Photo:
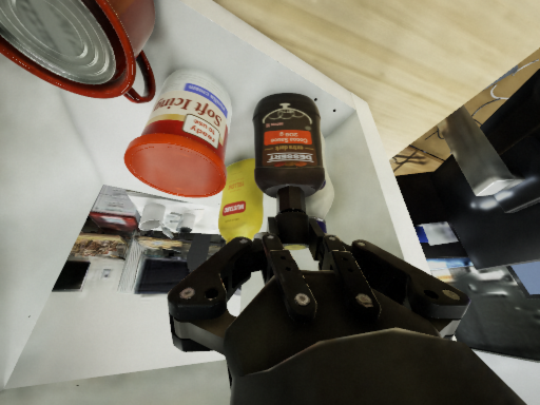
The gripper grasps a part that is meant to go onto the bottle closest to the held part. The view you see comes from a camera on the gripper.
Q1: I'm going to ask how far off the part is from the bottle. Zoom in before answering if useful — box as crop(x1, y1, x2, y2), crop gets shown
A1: crop(230, 180, 340, 290)
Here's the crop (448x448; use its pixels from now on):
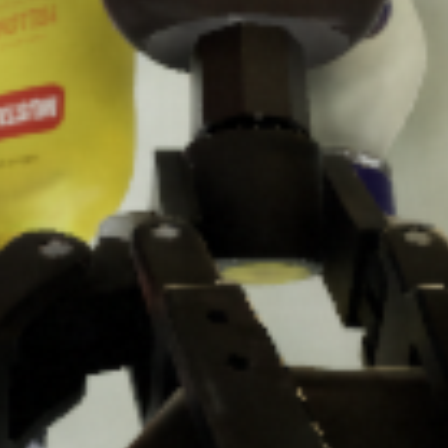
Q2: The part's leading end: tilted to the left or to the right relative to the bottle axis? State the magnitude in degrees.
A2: 0°
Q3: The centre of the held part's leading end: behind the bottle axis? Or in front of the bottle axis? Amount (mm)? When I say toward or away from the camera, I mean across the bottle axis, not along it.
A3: Hard to tell from this view: probably between 3.0 mm in front and 7.0 mm behind. A closer look or another angle would help.
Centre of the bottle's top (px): (250, 138)
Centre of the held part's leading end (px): (250, 155)
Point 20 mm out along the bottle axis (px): (255, 226)
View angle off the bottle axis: 67°
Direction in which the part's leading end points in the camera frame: [0.00, -0.90, 0.44]
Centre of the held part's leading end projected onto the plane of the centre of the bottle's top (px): (249, 145)
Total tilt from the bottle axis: 1°
